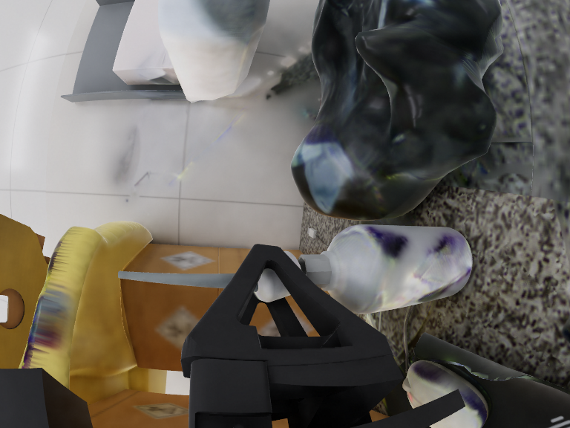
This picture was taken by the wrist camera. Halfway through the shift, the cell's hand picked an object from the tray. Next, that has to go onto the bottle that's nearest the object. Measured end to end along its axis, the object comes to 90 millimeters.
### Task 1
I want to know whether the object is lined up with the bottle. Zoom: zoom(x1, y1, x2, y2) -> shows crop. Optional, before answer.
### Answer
zoom(170, 200, 330, 360)
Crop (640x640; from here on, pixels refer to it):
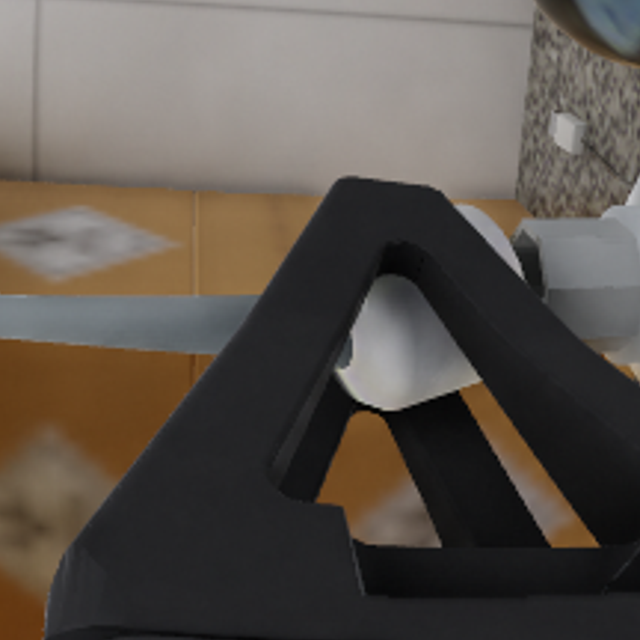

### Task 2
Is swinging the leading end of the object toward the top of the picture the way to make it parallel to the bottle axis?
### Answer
no

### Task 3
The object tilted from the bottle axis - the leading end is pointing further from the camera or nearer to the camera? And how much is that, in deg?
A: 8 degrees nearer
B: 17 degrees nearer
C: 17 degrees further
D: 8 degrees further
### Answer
C

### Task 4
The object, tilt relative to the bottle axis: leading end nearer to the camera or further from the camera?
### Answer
further
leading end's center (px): (475, 290)
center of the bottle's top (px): (523, 288)
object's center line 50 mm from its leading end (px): (136, 380)
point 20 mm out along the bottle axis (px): (387, 289)
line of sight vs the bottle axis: 71 degrees
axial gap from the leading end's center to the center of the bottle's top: 7.4 mm
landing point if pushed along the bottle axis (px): (524, 289)
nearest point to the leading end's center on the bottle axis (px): (474, 289)
